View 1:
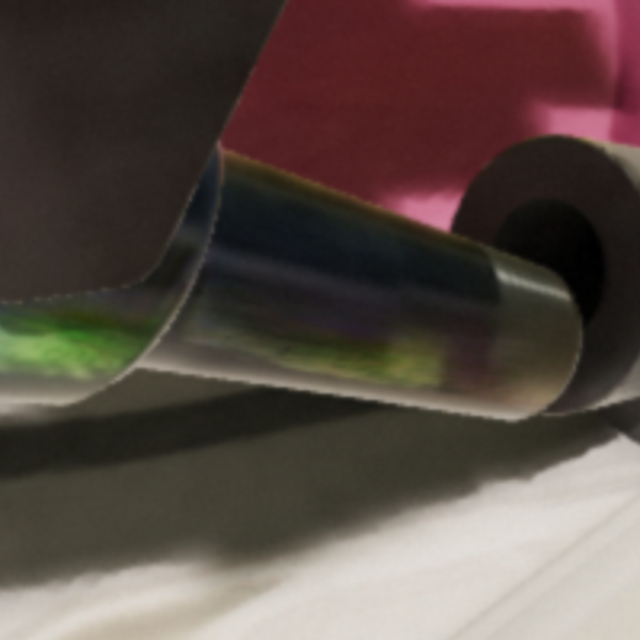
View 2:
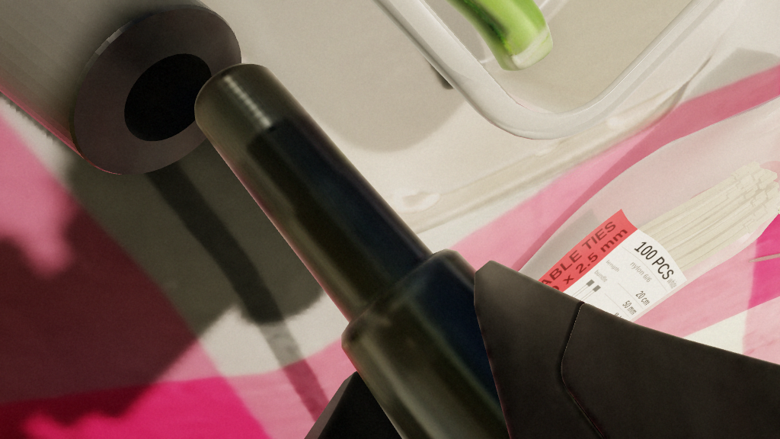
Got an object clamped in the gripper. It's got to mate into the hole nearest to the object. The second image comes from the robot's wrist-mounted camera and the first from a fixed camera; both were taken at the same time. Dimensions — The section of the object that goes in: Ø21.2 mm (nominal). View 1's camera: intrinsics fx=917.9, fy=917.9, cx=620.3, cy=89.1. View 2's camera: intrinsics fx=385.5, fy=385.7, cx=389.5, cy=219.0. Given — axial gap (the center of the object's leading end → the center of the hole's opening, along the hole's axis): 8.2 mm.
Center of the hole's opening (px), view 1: (543, 271)
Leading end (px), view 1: (527, 342)
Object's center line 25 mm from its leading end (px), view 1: (392, 306)
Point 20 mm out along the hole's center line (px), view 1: (451, 274)
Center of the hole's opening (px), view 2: (172, 99)
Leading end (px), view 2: (235, 98)
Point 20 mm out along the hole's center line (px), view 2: (242, 154)
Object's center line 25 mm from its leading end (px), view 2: (299, 176)
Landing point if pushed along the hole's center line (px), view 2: (208, 77)
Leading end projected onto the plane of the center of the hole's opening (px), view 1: (561, 337)
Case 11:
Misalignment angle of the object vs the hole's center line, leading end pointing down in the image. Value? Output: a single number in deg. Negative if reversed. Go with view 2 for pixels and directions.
-12
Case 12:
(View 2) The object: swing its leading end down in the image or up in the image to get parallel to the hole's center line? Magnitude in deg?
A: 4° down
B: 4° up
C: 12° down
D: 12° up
C
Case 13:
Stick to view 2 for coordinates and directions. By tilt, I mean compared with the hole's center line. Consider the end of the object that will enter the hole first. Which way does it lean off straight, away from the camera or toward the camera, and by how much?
Away from the camera, 8°
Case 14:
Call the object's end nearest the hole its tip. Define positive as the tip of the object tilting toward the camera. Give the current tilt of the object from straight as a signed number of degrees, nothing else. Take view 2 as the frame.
-8
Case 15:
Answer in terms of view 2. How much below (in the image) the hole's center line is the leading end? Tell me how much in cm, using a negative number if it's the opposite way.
-0.90
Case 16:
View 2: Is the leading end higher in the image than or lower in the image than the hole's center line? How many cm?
0.90 cm higher
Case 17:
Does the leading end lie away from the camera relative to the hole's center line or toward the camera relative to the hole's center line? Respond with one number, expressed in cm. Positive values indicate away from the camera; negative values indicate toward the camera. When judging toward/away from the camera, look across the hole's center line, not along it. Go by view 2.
0.47
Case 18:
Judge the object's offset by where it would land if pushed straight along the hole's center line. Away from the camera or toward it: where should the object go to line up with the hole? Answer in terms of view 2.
Toward it
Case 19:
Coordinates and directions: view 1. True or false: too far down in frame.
True
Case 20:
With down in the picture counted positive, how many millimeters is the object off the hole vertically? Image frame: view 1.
9.8 mm
